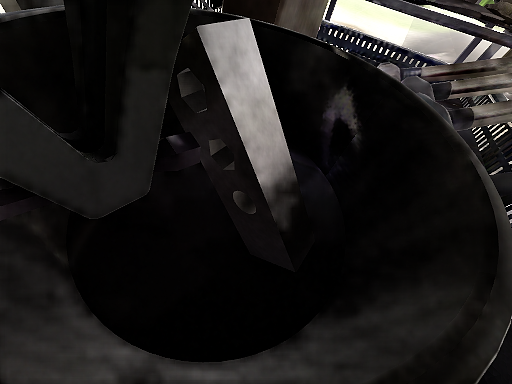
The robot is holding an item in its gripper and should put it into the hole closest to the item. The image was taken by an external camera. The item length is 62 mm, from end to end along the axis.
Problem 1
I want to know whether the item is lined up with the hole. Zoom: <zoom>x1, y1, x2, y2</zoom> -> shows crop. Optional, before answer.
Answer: <zoom>150, 50, 270, 170</zoom>
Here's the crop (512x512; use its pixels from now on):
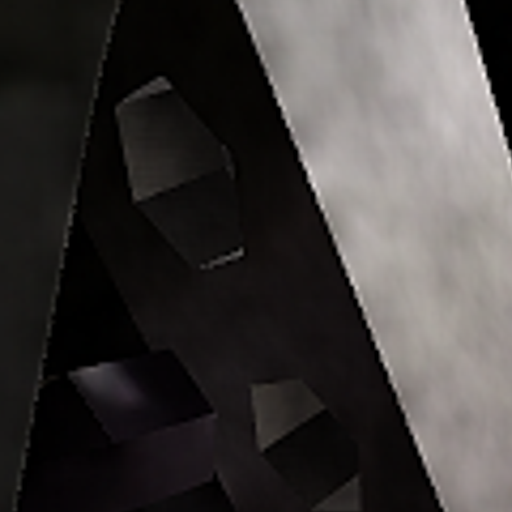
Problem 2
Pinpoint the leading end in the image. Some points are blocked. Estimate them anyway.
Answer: [171, 418]
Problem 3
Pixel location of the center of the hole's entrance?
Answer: [306, 449]
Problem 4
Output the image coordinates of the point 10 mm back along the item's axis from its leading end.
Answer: [56, 453]
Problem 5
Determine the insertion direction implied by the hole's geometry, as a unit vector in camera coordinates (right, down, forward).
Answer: [0.59, -0.58, 0.57]
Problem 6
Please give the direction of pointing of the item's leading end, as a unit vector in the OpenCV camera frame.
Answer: [0.60, -0.40, 0.69]
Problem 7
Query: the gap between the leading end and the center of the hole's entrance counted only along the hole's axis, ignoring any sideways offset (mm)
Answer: 9
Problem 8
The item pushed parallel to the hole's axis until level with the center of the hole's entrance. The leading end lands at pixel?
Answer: [255, 368]
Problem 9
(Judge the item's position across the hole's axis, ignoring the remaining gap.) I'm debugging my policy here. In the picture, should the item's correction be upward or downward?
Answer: Downward
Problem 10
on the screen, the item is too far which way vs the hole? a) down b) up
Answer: b
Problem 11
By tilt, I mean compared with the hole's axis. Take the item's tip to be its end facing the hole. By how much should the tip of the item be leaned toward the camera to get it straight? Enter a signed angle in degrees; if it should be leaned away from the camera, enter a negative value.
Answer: 6°
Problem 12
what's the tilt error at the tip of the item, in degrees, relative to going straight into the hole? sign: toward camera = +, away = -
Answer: -6°
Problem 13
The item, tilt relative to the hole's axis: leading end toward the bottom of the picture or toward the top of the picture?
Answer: down
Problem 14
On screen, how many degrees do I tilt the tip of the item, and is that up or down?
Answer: 11°, up
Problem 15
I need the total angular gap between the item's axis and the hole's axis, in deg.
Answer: 13
